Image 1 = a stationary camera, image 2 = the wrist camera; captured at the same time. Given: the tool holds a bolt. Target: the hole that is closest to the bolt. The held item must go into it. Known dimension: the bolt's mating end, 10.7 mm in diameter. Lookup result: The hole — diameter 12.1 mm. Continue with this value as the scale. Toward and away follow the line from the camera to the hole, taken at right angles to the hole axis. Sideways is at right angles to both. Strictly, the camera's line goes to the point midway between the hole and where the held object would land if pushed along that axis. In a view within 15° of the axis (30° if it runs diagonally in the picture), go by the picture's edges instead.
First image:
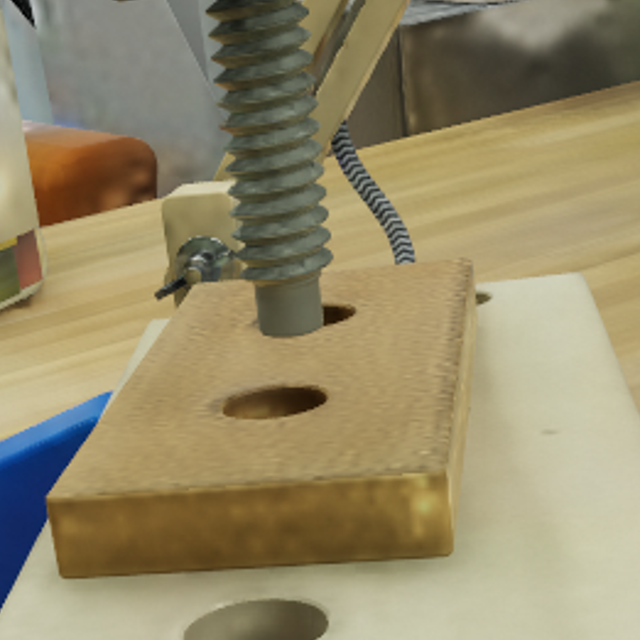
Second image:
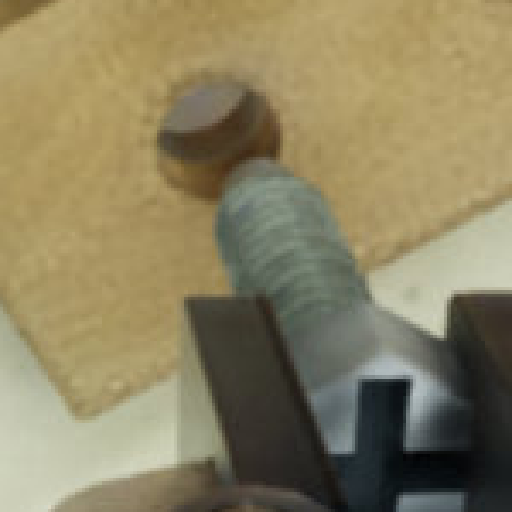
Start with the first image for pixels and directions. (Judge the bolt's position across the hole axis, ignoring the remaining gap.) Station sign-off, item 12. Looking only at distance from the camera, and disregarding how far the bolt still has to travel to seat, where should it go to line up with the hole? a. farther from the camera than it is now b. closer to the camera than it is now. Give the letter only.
b
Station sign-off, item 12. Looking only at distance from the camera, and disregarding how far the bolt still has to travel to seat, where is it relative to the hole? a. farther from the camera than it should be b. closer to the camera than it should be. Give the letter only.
a
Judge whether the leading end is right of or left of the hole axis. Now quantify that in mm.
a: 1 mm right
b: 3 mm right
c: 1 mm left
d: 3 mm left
b
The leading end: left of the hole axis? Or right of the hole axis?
Right
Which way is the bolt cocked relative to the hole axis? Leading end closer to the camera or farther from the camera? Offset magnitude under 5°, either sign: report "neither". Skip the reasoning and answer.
neither
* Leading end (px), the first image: (291, 330)
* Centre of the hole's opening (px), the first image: (274, 401)
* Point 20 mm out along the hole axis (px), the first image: (252, 230)
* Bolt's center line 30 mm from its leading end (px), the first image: (262, 61)
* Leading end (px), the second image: (258, 191)
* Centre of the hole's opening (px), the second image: (220, 143)
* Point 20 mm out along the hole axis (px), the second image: (254, 227)
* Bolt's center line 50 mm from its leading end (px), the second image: (372, 465)
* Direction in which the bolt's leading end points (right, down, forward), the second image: [-0.11, -0.50, 0.86]
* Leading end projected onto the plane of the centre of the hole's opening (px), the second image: (244, 159)
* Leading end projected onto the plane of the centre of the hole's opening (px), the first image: (299, 395)
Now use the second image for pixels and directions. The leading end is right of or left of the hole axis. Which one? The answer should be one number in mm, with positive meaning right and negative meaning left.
2
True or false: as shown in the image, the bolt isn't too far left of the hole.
True
